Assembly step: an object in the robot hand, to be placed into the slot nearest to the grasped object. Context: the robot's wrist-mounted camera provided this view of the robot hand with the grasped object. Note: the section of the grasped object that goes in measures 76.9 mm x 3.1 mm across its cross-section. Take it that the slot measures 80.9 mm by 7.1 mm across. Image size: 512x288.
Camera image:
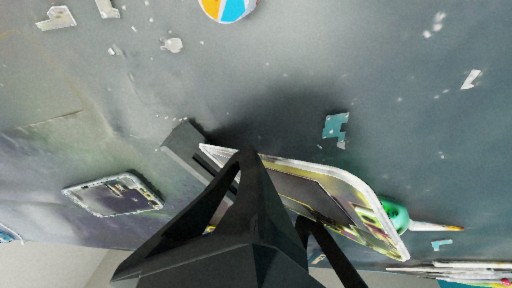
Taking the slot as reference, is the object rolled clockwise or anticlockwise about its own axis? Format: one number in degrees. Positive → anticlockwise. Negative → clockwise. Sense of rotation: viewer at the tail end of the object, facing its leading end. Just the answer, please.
0.7
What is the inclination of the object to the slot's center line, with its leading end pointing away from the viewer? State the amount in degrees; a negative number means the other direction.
7.0
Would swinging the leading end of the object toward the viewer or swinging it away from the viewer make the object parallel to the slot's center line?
Toward
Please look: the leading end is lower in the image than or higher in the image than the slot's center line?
Higher
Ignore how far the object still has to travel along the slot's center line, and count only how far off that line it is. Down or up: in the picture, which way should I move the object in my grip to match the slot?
down
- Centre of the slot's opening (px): [220, 178]
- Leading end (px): [221, 166]
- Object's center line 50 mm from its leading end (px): [246, 176]
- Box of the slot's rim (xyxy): [191, 151, 245, 201]
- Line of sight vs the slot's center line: 32.5 degrees
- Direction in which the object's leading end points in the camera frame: [-0.56, -0.07, 0.82]
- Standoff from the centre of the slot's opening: 2.7 mm
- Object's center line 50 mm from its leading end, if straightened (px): [252, 166]
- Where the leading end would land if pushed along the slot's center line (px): [220, 166]
